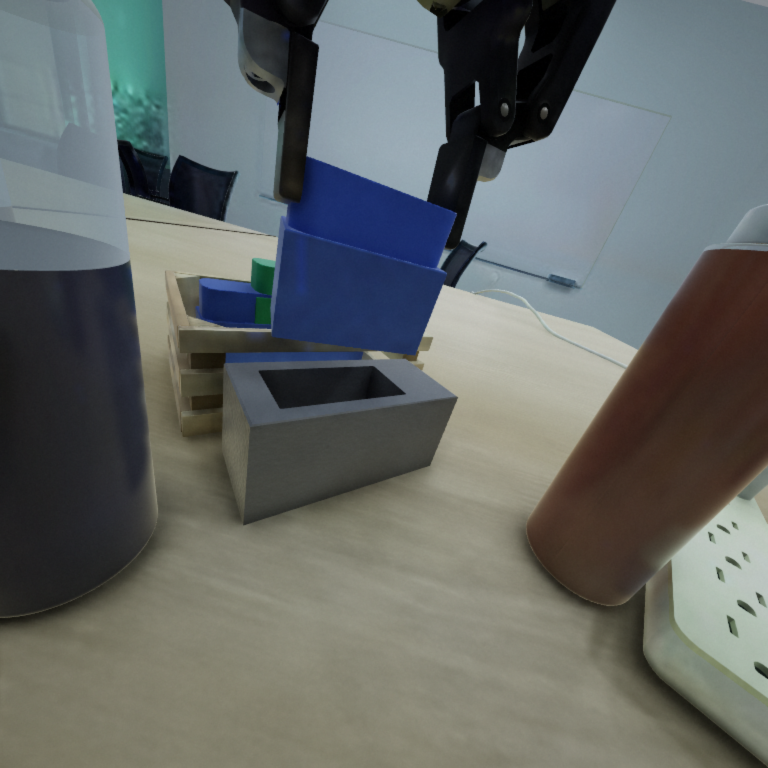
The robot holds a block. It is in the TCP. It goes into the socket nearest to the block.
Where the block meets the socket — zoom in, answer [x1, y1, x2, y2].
[190, 140, 530, 480]
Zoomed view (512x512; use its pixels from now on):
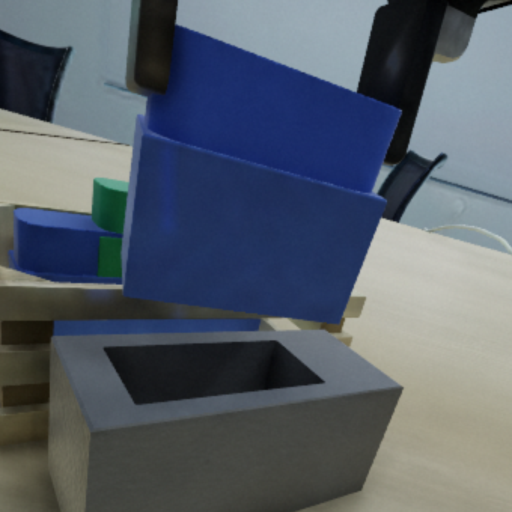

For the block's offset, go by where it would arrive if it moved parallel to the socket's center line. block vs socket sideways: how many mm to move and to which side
1.5 mm, right

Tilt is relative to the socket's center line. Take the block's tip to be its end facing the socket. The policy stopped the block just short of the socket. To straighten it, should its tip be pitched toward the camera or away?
Its tip should be pitched toward the camera.

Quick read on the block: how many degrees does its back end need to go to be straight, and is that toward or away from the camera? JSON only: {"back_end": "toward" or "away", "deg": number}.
{"back_end": "away", "deg": 5}

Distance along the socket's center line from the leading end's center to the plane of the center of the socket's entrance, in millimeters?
24.3 mm

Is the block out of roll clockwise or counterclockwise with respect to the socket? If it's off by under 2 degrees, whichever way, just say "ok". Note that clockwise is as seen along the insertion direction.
Clockwise

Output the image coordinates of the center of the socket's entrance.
(220, 366)

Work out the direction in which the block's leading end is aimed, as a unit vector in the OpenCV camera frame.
[-0.29, 0.82, 0.49]

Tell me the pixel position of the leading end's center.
(231, 288)

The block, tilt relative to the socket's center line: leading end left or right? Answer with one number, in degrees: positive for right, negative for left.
-2

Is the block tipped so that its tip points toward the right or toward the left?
Its tip points toward the left.

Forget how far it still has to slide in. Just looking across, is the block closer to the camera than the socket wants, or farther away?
farther away

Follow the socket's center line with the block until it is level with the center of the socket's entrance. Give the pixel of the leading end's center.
(217, 358)

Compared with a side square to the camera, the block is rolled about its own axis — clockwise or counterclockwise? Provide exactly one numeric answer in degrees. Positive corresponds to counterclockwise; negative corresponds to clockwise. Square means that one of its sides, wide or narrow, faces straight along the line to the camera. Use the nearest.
+17
